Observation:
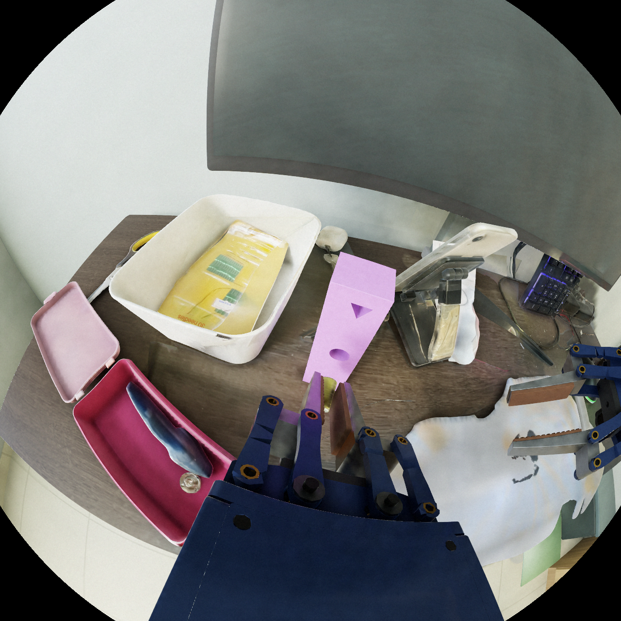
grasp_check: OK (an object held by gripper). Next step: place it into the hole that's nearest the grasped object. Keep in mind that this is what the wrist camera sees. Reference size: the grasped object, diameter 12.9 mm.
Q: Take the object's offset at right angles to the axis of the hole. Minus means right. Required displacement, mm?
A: -3 mm
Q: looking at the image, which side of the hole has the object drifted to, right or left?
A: left
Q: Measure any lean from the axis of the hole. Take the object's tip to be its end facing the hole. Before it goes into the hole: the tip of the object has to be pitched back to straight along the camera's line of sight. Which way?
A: Away from the lens
